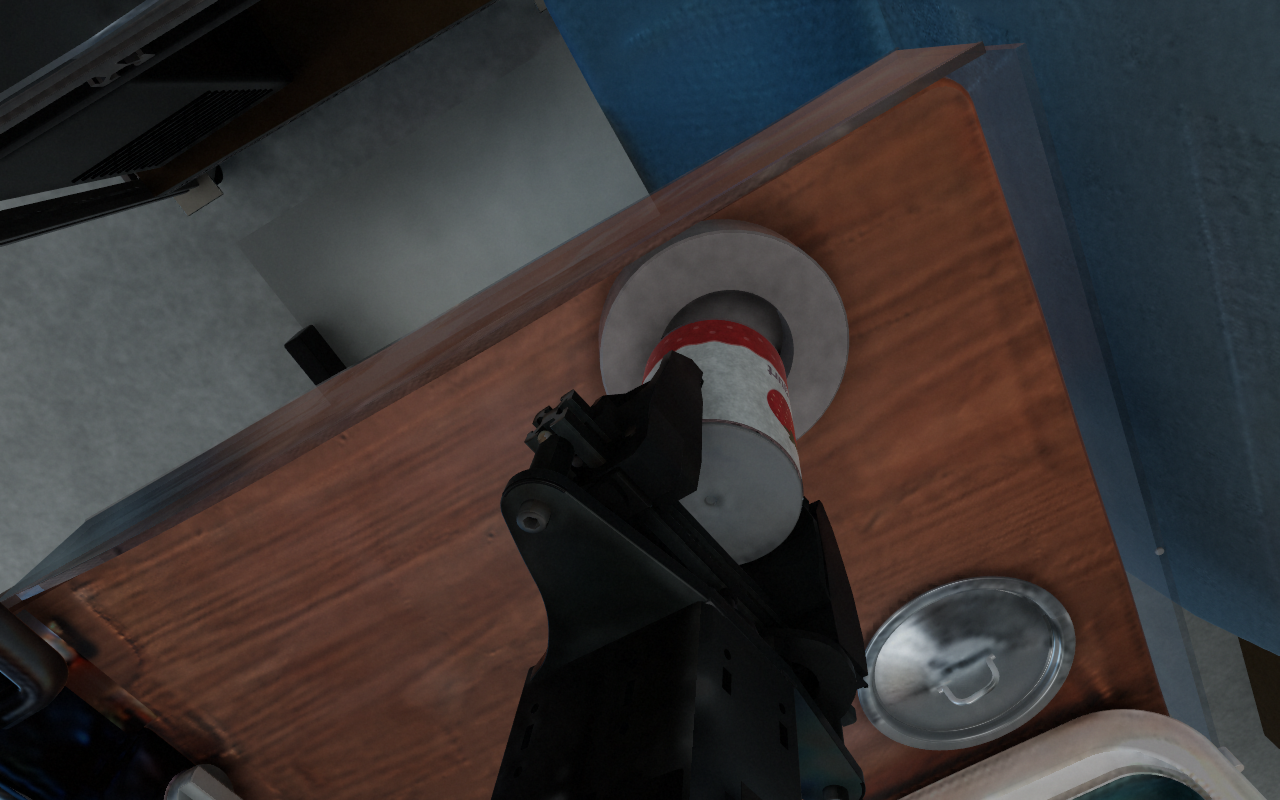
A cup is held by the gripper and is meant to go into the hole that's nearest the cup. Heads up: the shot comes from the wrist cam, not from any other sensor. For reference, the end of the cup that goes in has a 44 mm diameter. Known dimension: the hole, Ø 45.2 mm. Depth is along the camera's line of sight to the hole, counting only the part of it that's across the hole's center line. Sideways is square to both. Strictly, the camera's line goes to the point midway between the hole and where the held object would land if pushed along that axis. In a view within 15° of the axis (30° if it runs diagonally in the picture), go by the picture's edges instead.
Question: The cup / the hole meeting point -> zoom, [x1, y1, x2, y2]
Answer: [560, 280, 870, 590]
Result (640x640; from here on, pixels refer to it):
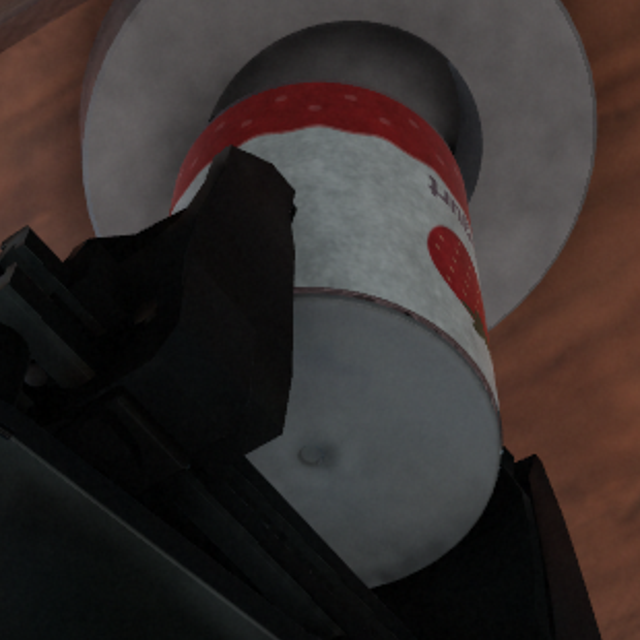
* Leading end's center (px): (318, 207)
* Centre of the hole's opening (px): (342, 159)
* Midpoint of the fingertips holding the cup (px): (328, 368)
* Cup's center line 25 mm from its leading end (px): (316, 296)
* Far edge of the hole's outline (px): (398, 272)
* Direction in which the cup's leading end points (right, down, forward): [0.10, -0.51, 0.86]
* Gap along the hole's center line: 15 mm
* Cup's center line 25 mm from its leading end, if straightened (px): (349, 275)
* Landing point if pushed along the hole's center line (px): (302, 173)
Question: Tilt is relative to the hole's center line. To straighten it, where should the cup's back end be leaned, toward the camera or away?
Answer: It should be leaned toward the camera.
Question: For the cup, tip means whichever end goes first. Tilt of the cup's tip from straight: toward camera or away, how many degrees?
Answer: Toward, 2°
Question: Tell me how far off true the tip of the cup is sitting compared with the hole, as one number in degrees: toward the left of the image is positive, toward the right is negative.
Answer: -12°
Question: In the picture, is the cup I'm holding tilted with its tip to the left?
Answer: No
